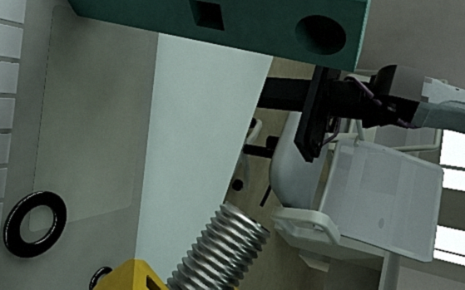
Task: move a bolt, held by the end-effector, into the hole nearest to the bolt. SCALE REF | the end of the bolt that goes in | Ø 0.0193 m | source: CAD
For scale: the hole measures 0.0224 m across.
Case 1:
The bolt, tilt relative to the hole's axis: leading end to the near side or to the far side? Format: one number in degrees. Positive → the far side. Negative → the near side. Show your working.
If it were straight, the bolt would be seen about 73° from end-on
It's seen about 89° from end-on
Its rear end leans 89 - 73 = 16° to the far side, so its leading end points to the near side
Final answer: -16
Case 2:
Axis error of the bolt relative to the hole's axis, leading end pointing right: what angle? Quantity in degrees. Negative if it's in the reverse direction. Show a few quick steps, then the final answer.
Leading end at (249, 216)
20 mm back along its center line: (212, 270)
If it were straight, that would be at (225, 277)
The difference has a component of 14.8 px left
At about 3.29 px/mm, that's 14.8 / 3.29 = 4.5 mm
Its rear end leans asin(4.5 / 20) = 13° that way, so its leading end points right
Final answer: 13
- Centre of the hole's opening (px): (319, 36)
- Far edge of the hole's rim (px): (313, 53)
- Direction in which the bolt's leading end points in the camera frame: [0.58, -0.79, 0.20]
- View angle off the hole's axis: 45 degrees
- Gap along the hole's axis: 85.4 mm
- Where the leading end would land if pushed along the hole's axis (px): (320, 37)
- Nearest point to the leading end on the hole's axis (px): (248, 215)
